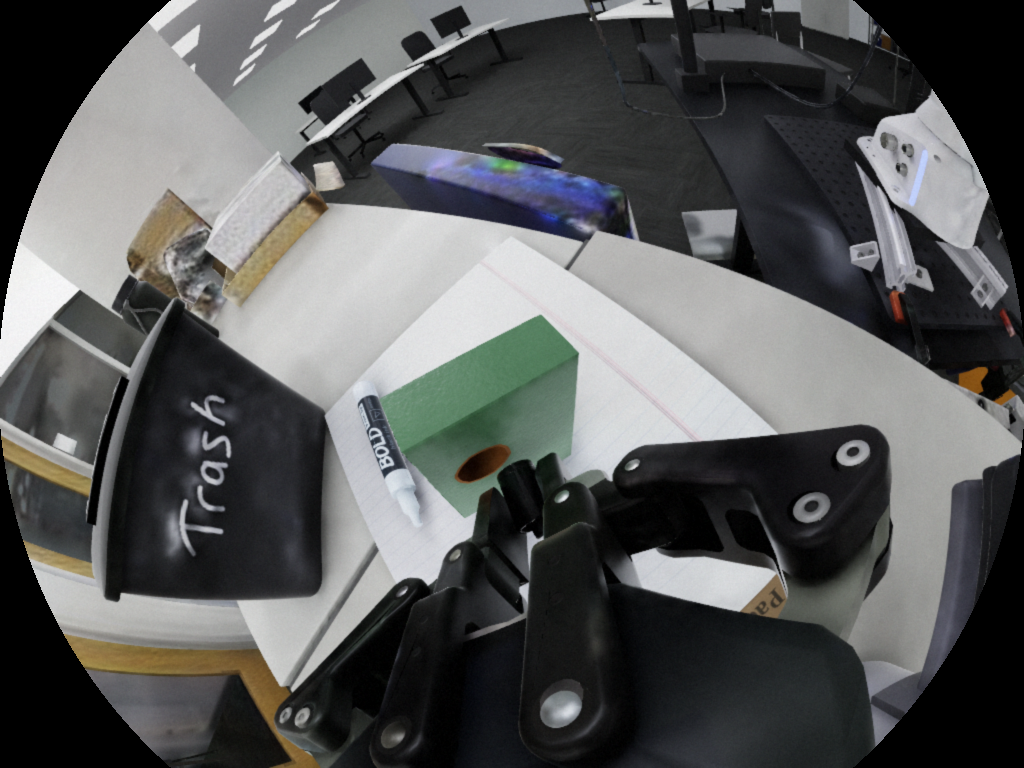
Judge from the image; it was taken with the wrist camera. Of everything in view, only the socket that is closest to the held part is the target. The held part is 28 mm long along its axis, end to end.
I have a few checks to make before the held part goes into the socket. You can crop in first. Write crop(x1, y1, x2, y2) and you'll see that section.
crop(440, 360, 620, 540)
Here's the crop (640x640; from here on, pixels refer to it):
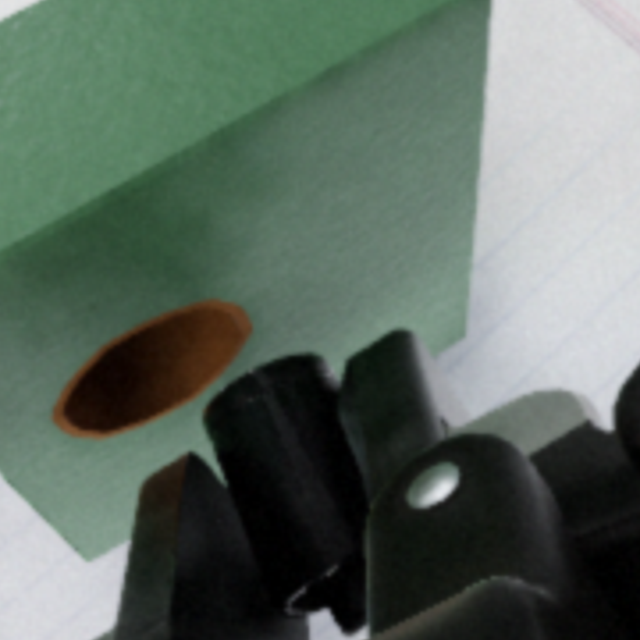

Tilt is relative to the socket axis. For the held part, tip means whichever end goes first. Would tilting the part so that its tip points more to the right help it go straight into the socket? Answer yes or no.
no

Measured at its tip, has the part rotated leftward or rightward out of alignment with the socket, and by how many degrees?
Rightward, 5°

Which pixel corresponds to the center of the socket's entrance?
(154, 373)

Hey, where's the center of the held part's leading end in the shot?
(264, 391)

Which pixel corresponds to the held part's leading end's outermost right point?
(326, 358)

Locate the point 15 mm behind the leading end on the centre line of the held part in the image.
(327, 510)

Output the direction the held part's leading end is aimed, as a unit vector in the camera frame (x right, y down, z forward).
[-0.42, -0.71, 0.56]

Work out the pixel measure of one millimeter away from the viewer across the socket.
3.8

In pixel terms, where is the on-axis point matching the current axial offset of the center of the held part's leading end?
(192, 436)

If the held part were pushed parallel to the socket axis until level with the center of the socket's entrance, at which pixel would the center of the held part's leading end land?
(224, 329)
